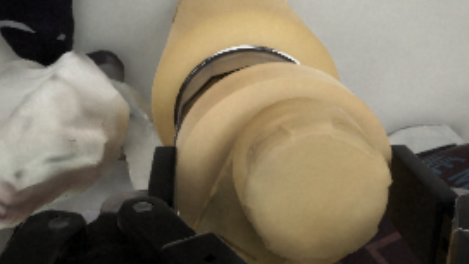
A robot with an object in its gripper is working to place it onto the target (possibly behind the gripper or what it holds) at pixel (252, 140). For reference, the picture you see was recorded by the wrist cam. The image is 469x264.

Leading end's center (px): (272, 158)
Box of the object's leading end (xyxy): [174, 62, 370, 244]
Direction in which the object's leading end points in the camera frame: [-0.05, -0.29, 0.95]
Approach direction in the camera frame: [0.02, -0.33, 0.94]
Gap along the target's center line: 26 mm
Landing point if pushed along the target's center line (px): (265, 128)
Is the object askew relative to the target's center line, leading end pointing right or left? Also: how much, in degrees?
Left, 4°
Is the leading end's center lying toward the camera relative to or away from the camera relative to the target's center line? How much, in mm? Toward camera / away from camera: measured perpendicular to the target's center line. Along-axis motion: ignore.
Toward, 4 mm
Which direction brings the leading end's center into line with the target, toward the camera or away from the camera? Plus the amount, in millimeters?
Away, 4 mm
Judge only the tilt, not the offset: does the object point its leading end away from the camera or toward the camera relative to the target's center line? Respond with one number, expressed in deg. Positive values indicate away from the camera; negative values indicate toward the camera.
1
